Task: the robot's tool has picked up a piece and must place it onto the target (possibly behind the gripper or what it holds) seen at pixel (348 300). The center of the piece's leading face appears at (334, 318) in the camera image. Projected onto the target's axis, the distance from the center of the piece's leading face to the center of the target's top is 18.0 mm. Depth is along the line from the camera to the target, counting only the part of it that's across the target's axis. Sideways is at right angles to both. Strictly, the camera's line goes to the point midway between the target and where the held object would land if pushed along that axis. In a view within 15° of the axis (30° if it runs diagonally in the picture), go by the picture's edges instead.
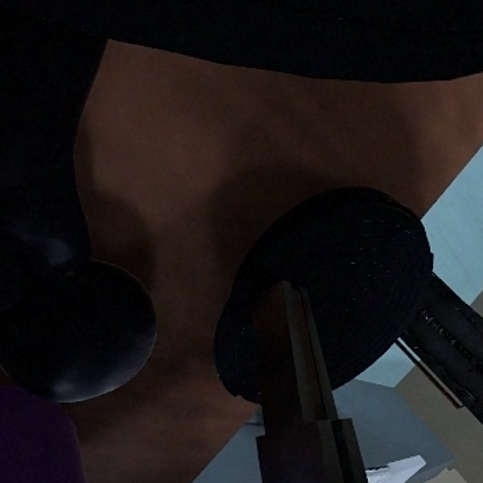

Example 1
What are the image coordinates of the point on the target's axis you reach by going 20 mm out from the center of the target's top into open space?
(369, 323)
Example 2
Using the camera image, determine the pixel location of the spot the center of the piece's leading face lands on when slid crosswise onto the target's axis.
(367, 321)
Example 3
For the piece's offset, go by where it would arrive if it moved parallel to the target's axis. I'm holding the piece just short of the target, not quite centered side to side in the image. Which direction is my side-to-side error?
Leftward.
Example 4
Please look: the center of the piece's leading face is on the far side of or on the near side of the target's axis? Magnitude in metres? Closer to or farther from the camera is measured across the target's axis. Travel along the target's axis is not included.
0.022 m to the near side
